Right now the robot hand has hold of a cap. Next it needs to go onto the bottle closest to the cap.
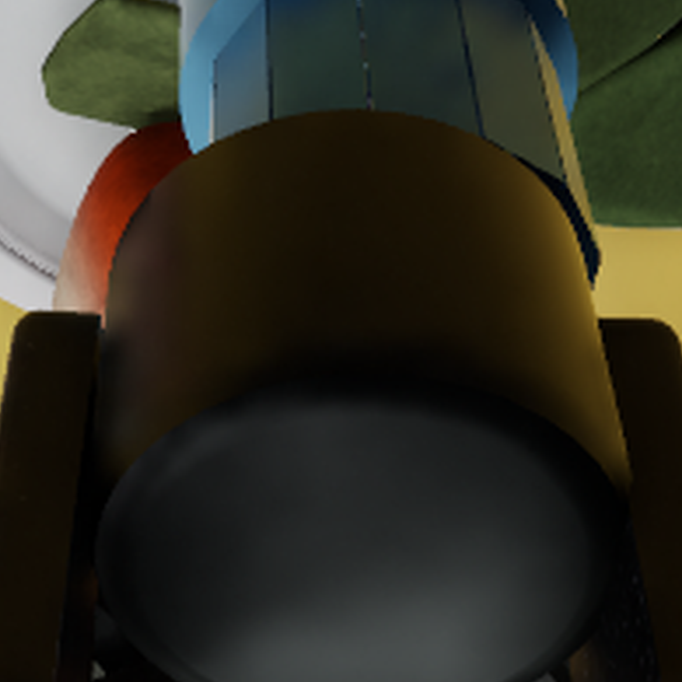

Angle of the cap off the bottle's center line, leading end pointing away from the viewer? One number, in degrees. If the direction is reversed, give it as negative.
3.2

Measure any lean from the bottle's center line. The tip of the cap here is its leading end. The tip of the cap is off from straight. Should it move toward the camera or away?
toward

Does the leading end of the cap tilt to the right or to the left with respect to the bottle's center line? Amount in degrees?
Right, 1.4°

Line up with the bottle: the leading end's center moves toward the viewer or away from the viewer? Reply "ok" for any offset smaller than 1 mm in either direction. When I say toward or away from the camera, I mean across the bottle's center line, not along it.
Away

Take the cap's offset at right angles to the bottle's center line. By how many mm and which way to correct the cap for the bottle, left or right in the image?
4.6 mm right

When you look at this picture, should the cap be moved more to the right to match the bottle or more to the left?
right

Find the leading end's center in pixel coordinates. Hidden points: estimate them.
(344, 304)

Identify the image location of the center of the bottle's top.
(401, 287)

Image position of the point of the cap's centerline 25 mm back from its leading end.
(352, 541)

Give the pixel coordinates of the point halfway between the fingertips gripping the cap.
(344, 397)

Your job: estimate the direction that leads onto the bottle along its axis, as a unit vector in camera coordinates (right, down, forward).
[0.01, -0.67, 0.74]

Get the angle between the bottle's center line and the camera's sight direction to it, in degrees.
42.5°

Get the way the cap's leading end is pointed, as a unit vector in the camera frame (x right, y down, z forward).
[0.04, -0.63, 0.77]

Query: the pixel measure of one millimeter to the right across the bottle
12.4

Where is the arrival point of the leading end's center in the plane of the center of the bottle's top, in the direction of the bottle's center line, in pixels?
(342, 274)

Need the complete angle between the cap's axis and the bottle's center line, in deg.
3.5°
